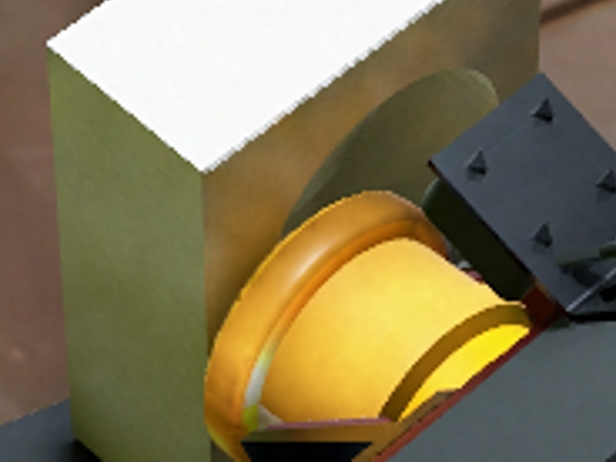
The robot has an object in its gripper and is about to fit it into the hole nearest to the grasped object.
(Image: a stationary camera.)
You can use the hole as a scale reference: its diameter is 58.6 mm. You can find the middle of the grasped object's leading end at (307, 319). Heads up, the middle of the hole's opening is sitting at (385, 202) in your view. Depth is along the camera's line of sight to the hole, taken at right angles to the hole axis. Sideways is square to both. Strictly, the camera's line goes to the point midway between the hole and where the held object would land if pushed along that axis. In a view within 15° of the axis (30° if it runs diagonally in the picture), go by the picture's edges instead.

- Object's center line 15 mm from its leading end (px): (365, 362)
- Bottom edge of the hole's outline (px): (282, 328)
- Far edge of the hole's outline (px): (438, 248)
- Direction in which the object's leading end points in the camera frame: [-0.73, -0.47, 0.49]
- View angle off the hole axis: 63.4 deg
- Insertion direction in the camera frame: [-0.71, -0.53, 0.46]
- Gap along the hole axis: 0.2 cm
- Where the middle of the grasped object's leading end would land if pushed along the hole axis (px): (300, 313)
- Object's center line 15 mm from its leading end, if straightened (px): (364, 366)
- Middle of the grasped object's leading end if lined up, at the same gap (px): (392, 208)
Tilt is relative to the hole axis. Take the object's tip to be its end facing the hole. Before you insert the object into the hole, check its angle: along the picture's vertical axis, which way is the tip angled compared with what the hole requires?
Down
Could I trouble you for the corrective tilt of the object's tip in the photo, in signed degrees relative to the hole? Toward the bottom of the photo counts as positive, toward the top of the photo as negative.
-3.2°
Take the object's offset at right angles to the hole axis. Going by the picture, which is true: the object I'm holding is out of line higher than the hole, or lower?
lower
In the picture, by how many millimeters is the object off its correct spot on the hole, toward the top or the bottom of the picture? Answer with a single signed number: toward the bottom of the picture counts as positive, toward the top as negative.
+25 mm
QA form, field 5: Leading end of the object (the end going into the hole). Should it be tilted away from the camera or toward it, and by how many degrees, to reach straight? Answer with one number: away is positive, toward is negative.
-2.4°
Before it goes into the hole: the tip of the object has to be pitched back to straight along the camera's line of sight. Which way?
Toward the lens
